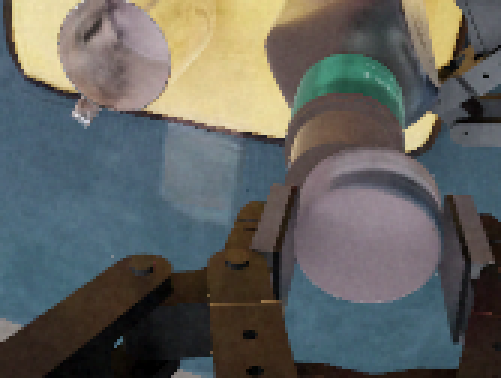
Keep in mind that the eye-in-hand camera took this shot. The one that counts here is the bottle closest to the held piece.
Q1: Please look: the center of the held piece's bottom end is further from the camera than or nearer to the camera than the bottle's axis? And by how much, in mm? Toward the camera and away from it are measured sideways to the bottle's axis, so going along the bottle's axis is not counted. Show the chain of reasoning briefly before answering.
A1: Leading end at x=369, y=206, bottle at x=340, y=190
Gap along the axis ≈ 3.3 mm
Pushed straight on, it lands at x=370, y=199
Its miss has a component of 6.3 px further from the camera
Scale that way ≈ 2.88 px/mm
Offset = 6.3 / 2.88 = 2.2 mm
Answer: 2.2 mm further
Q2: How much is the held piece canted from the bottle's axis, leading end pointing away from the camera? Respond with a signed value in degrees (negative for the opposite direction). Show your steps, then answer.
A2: If it were straight, the held piece would be seen about 36° from end-on
It's seen about 34° from end-on
Its tail end leans 36 - 34 = 2° nearer to the camera, so its leading end points further from the camera
Answer: 2
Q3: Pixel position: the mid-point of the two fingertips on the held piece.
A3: x=369, y=232
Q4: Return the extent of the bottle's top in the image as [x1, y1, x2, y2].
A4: [284, 142, 396, 234]
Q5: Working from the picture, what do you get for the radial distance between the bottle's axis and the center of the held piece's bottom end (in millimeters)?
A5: 8.9
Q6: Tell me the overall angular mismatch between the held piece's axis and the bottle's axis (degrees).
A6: 2
